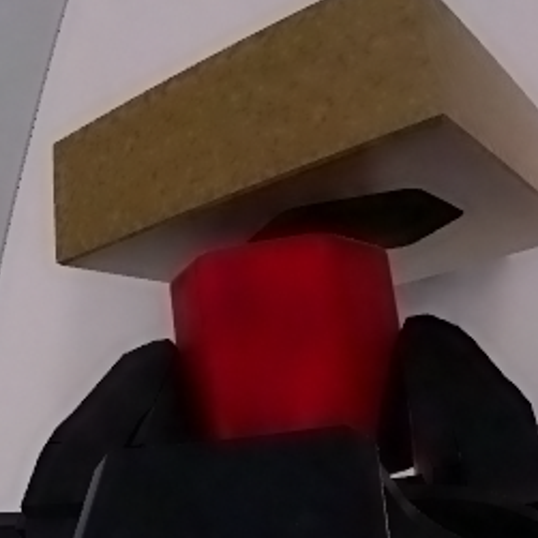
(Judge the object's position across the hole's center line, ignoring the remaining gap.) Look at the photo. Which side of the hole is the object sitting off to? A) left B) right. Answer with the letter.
A

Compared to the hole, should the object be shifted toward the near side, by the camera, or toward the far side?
Toward the far side, 8.3 mm.

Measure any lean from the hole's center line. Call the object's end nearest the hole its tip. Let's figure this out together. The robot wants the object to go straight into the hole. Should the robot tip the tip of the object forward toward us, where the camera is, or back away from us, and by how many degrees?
Back away from us, 2 degrees.

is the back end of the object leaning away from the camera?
yes

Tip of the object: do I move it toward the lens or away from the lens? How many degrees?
Away from the lens, 2°
